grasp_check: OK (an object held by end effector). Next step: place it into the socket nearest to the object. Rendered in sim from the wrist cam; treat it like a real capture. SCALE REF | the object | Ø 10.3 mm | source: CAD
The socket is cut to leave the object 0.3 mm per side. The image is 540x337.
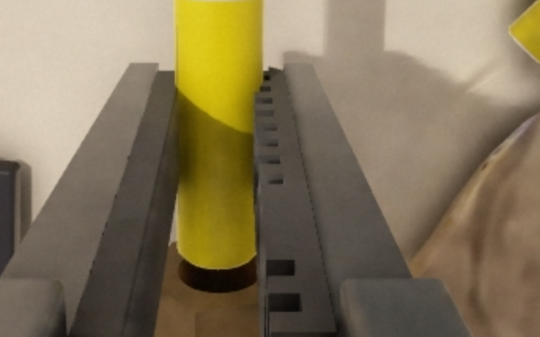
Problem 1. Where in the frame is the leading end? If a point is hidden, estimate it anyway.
(218, 252)
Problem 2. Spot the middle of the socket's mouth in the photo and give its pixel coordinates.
(220, 269)
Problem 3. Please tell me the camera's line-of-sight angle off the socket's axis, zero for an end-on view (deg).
59 degrees
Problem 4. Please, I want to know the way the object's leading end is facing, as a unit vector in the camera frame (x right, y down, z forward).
[-0.01, 0.97, 0.26]
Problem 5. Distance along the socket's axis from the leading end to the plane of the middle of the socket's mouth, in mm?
3.5 mm
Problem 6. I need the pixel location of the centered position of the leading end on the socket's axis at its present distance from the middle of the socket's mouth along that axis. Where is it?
(220, 244)
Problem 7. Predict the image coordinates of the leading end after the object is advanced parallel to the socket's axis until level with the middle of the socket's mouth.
(219, 277)
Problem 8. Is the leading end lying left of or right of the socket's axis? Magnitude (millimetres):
Left, 0.2 mm
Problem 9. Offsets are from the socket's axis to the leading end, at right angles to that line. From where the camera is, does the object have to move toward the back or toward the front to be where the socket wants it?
back
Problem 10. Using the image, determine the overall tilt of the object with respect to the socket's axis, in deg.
1 degree
